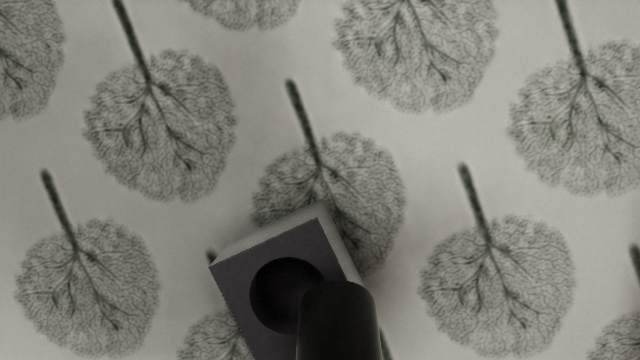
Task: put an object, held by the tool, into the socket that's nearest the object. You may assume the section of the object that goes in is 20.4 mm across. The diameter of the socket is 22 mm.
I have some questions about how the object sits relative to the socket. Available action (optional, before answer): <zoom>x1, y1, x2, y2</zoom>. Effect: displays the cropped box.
<zoom>210, 100, 470, 360</zoom>
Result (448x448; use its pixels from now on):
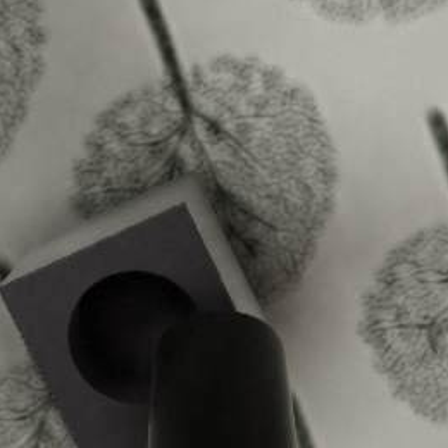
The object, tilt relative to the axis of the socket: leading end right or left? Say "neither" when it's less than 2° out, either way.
Left
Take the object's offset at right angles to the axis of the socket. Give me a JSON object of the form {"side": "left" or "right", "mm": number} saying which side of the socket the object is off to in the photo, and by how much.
{"side": "right", "mm": 13.4}
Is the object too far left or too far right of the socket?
right
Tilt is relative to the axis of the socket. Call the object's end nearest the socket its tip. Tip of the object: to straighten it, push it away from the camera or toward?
Away
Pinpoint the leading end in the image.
[219, 360]
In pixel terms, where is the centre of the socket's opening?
[136, 337]
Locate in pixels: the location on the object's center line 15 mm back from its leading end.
[221, 438]
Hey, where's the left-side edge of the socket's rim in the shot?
[68, 325]
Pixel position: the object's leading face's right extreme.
[285, 367]
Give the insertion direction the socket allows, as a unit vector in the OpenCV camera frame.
[0.05, -0.12, 0.99]
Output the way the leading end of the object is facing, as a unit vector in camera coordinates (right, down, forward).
[0.01, -0.51, 0.86]
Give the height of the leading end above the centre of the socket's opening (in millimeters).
6.0 mm
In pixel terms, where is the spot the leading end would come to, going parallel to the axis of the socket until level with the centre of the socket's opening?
[220, 346]
